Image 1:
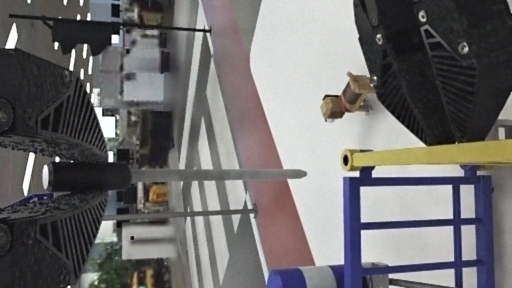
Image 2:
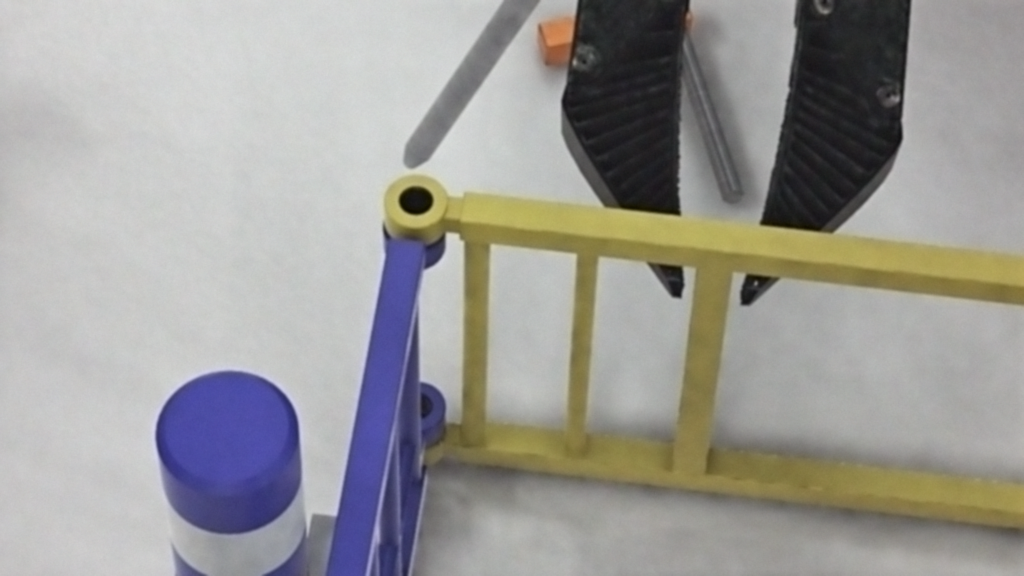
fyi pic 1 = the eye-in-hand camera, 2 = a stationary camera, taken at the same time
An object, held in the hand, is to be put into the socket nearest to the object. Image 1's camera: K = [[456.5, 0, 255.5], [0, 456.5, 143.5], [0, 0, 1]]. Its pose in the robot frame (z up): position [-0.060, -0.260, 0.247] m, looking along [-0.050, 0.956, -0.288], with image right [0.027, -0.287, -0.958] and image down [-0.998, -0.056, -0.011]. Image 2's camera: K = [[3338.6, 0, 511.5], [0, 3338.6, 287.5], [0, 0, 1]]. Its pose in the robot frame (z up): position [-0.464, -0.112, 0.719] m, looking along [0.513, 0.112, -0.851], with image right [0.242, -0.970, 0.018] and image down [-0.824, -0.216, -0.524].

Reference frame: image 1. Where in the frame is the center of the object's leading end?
(305, 173)
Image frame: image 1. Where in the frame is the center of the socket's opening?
(345, 160)
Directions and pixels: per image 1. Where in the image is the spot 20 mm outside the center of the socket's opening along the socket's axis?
(316, 160)
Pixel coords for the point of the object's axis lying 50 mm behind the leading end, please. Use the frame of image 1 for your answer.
(236, 174)
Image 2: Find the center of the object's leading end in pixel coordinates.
(410, 162)
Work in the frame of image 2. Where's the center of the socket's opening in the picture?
(416, 200)
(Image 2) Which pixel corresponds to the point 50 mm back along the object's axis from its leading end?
(495, 39)
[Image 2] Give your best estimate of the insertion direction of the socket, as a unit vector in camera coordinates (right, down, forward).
[-0.02, 0.52, 0.85]
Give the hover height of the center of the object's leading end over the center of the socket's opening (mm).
27.2 mm
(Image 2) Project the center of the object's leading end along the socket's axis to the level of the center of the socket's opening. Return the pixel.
(411, 232)
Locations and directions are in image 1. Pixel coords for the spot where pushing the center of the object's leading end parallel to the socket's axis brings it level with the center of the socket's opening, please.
(346, 173)
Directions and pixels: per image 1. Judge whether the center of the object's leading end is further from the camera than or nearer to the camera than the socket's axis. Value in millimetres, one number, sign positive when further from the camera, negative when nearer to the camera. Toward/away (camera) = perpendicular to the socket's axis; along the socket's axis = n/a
-0.3
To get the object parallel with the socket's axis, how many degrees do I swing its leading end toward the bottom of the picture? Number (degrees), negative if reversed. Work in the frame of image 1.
-0.1
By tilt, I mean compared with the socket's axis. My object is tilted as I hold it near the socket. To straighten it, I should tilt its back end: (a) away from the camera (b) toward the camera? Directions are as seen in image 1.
a
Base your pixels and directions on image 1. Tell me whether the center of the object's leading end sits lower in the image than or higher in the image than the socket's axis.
Lower
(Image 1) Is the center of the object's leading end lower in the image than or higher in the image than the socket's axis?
Lower
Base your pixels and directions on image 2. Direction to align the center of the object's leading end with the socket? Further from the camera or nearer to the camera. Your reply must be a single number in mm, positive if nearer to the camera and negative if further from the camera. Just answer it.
-8.1
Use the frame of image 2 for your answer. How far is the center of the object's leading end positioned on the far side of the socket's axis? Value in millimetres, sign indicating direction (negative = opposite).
-8.1
